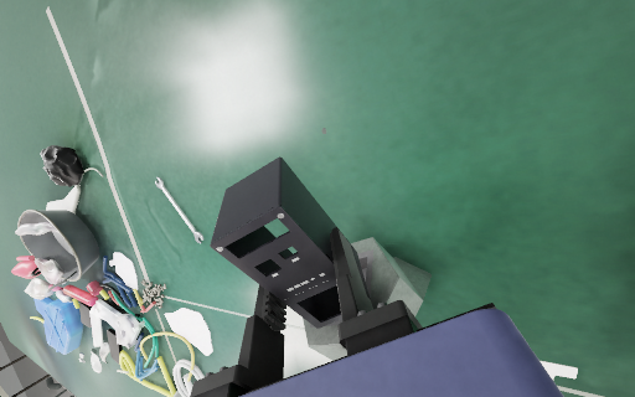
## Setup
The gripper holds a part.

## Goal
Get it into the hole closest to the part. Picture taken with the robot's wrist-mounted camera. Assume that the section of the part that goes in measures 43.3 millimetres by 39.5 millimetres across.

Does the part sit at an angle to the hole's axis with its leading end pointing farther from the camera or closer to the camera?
Farther

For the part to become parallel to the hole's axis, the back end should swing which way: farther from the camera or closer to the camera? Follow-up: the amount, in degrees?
7 degrees farther

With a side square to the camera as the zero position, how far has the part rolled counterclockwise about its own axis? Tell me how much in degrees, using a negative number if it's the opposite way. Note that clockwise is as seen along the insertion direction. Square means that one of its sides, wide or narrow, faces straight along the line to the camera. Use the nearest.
-29

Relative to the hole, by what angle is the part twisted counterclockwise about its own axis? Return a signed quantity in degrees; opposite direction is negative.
19

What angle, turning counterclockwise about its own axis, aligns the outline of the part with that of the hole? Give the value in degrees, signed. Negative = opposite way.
-19

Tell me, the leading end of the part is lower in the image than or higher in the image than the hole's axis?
Lower

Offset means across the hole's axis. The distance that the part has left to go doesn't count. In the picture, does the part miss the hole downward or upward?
It misses downward in the picture.

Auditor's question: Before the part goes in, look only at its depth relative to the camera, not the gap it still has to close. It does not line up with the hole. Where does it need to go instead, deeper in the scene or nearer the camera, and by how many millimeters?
Deeper in the scene, 18.3 mm

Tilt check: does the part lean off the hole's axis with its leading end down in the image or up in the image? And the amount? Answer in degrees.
5 degrees down

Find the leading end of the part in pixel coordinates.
(339, 288)

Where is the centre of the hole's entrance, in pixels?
(342, 287)

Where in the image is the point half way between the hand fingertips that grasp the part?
(305, 254)

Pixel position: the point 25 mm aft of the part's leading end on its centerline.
(320, 270)

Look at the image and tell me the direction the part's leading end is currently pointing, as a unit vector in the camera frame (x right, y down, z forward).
[0.51, 0.65, 0.56]

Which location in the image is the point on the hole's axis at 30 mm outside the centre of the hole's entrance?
(318, 268)

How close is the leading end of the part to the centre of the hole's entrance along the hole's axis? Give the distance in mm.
19.4 mm

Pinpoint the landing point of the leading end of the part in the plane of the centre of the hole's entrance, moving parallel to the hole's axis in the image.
(355, 301)
